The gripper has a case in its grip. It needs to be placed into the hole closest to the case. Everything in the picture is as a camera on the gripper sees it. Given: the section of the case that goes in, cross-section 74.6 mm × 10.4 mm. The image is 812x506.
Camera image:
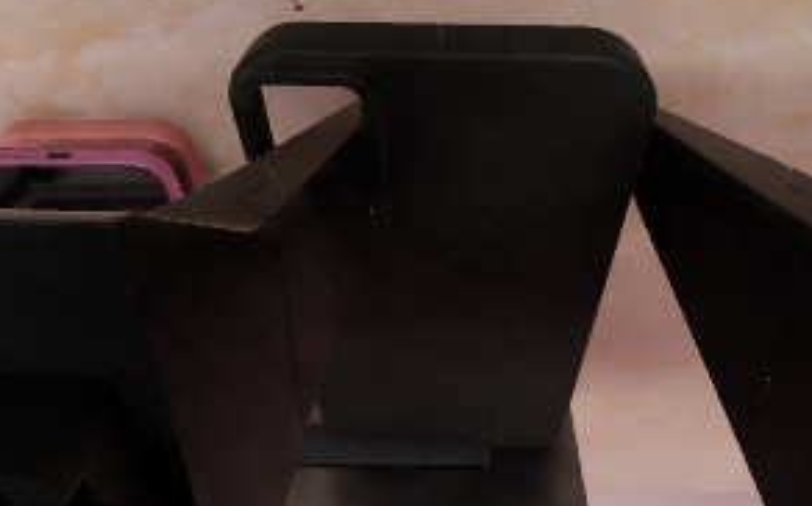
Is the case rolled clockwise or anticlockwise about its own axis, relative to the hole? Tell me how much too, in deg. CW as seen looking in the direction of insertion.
clockwise, 2°
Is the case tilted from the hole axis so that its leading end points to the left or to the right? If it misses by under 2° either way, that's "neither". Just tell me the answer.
neither
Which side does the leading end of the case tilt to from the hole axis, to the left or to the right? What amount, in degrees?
left, 1°
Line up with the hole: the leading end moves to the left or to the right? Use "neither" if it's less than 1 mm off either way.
left
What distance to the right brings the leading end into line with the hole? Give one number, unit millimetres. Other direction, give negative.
-23.4
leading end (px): (441, 426)
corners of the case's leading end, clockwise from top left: (351, 403), (533, 412), (537, 449), (345, 439)
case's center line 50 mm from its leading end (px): (441, 346)
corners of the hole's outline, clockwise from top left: (260, 422), (486, 423), (489, 468), (249, 466)
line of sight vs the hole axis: 20°
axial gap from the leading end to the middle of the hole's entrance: 5.0 mm
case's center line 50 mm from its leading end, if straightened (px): (436, 347)
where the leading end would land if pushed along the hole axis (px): (441, 432)
